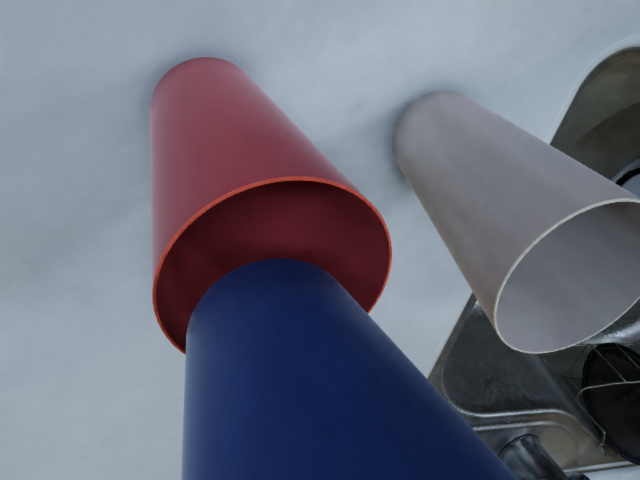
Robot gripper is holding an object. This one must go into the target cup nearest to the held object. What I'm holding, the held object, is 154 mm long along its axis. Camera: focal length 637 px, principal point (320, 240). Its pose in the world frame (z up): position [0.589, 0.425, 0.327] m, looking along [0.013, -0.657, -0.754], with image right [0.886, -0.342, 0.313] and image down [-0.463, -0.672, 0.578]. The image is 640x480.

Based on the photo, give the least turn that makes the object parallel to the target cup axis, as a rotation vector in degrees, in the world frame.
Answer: [12, -2, 0]
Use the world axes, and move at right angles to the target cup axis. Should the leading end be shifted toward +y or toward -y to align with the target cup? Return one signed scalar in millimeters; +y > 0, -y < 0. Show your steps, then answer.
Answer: Move to the right ≈ 8.8 mm, along [0.99, -0.14, 0.00]
Move away from the viewer ≈ -7.1 mm, along [-0.14, -0.99, 0.00]
y: 8.8 × -0.14 + -7.1 × -0.99 = 5.8 mm
So: 5.8
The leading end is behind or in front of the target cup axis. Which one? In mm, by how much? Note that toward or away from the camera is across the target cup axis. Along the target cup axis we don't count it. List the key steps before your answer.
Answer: Leading end at (270, 330), target cup at (278, 283)
Gap along the axis ≈ 13.8 mm
Pushed straight in, it lands at (261, 305)
Its miss has a component of 13.8 px away from the viewer
Scale that way ≈ 1.95 px/mm
Offset = 13.8 / 1.95 = 7.1 mm
So: Behind, 7.1 mm
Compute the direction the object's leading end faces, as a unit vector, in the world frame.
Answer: [-0.03, -0.21, -0.98]
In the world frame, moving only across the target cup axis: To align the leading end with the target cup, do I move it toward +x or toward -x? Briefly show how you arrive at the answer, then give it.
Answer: Move to the right ≈ 8.8 mm, along [0.99, -0.14, 0.00]
Move away from the viewer ≈ -7.1 mm, along [-0.14, -0.99, 0.00]
x: 8.8 × 0.99 + -7.1 × -0.14 = 9.7 mm
So: +x
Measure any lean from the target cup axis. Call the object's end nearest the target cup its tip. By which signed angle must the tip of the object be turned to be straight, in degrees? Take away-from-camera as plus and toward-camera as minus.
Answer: -12°
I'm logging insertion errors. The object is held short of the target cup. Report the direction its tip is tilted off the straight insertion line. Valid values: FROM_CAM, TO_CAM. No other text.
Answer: FROM_CAM
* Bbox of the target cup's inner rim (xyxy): [155, 179, 389, 369]
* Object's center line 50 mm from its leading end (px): (304, 422)
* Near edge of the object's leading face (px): (243, 263)
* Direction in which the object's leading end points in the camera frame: [-0.27, -0.41, 0.87]
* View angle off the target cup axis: 43 degrees
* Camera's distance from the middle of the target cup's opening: 23.7 cm
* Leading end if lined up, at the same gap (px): (288, 308)
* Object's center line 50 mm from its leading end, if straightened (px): (313, 444)
